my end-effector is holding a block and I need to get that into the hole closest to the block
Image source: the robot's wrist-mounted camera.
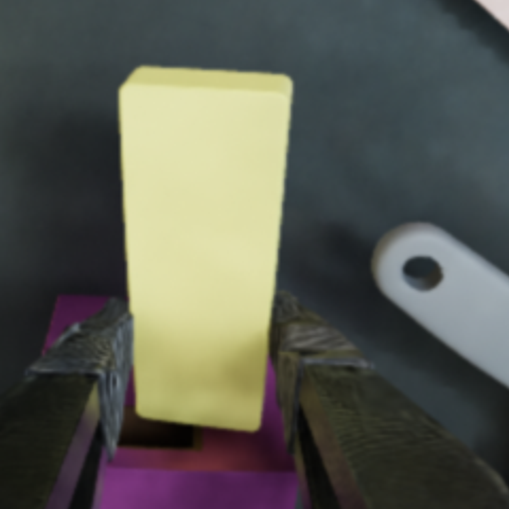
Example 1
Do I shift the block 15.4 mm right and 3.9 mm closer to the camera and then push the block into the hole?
No. That move goes the wrong way. Swing the block's rear end 7.8 deg farther from the camera, pivoting on its leading end. Roll it 9.4 deg counterclockwise, as seen from its rear end. Move the block 15.4 mm left and 3.9 mm closer to the camera. Then guide it straight in.

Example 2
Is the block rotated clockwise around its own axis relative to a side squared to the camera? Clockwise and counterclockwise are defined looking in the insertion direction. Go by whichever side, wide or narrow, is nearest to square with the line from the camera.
Yes

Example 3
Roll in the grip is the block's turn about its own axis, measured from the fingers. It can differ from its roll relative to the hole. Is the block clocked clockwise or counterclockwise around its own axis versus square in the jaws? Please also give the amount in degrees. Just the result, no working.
Clockwise, 9.6 deg
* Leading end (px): [201, 409]
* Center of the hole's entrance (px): [127, 426]
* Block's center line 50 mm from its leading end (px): [203, 214]
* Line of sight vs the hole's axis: 49.1 deg
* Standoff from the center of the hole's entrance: 1.7 mm
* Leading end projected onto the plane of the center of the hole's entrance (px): [200, 415]
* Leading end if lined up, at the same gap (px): [127, 420]
